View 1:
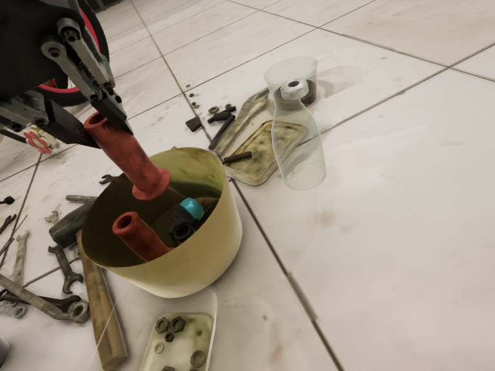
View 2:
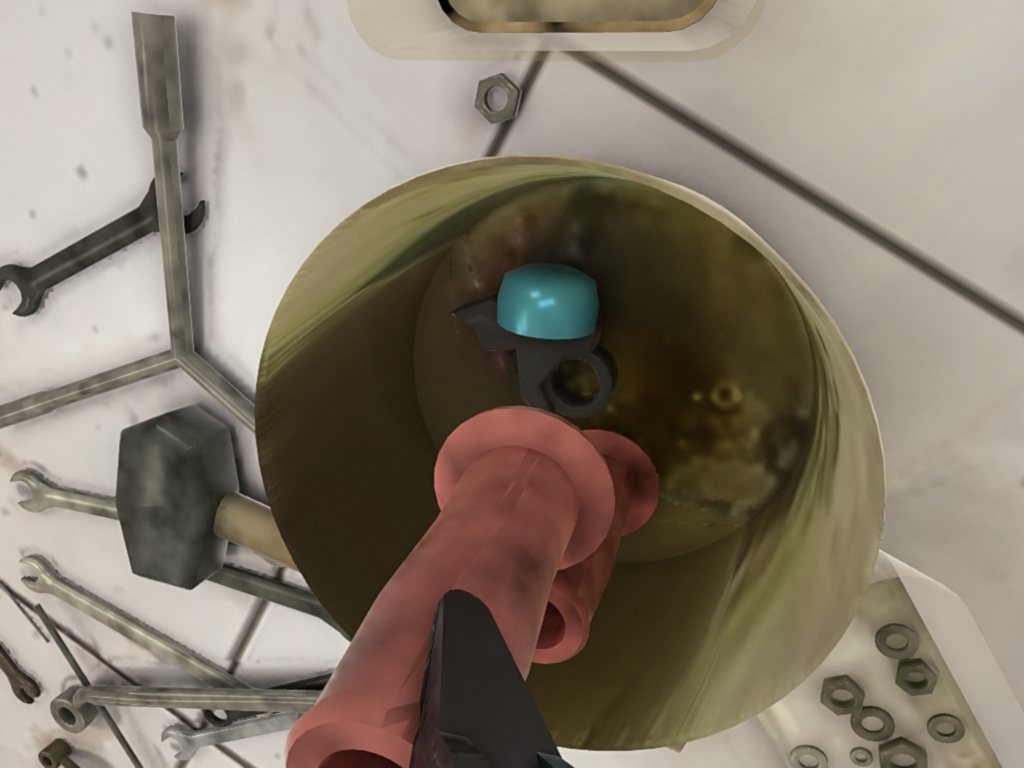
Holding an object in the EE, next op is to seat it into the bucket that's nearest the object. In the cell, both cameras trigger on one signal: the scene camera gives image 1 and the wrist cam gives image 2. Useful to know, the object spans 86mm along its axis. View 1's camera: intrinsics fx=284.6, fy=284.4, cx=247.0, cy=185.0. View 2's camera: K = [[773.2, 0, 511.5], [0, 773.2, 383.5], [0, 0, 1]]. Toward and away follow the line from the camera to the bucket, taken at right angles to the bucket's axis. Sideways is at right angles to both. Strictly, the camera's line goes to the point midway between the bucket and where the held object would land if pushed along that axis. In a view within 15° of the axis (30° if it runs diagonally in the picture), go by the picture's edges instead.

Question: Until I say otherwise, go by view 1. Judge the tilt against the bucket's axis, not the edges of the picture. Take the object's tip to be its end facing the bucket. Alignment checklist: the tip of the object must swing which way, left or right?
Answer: left

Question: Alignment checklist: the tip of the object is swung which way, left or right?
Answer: right

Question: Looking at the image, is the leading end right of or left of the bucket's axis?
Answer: right

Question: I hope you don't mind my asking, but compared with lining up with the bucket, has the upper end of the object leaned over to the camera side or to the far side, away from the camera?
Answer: Camera side

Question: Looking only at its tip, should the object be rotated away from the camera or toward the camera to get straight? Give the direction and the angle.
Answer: Toward the camera, 3°
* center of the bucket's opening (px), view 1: (153, 197)
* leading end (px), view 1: (152, 184)
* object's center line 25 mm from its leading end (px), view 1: (139, 168)
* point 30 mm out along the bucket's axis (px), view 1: (137, 178)
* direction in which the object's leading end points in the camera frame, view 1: [0.28, 0.63, 0.72]
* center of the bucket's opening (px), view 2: (532, 489)
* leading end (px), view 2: (525, 487)
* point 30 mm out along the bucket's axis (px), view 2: (493, 549)
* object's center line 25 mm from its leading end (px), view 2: (495, 546)
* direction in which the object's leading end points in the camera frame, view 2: [0.26, -0.37, 0.89]
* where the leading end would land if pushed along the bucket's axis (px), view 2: (541, 463)
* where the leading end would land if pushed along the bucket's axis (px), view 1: (159, 193)
